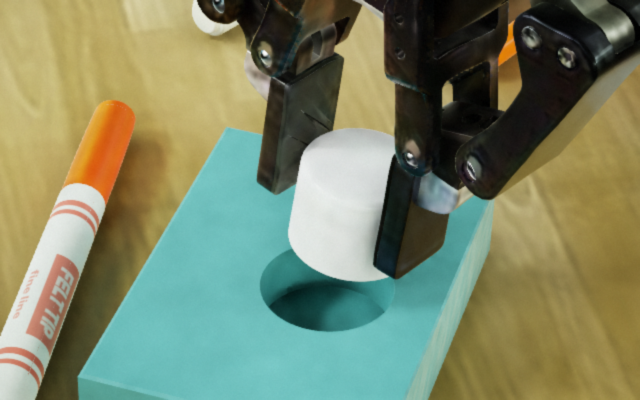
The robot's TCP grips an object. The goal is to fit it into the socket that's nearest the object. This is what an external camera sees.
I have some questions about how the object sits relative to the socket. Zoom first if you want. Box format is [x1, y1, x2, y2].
[160, 50, 470, 360]
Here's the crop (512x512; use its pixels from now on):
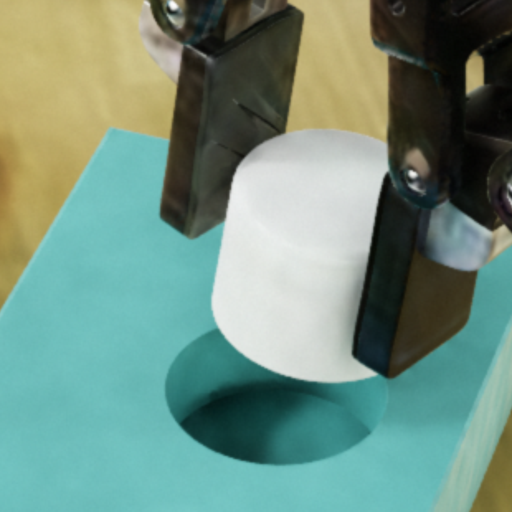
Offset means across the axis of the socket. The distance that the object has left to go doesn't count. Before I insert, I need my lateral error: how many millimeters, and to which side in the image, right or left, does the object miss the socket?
6 mm, right
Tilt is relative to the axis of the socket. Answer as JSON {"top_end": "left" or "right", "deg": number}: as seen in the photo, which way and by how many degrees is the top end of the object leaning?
{"top_end": "right", "deg": 6}
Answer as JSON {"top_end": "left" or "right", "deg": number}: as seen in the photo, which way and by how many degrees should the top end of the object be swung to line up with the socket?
{"top_end": "left", "deg": 6}
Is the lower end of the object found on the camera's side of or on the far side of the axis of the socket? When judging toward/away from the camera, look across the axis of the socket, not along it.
Far side
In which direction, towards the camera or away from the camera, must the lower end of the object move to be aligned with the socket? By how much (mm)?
8 mm towards
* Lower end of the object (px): (315, 312)
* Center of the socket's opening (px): (276, 389)
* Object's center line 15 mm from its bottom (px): (328, 242)
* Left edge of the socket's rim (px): (164, 384)
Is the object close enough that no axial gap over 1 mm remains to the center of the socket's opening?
No
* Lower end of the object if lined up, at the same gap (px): (278, 340)
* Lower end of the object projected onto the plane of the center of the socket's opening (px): (313, 361)
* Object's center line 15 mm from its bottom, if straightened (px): (319, 240)
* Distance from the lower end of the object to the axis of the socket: 10 mm
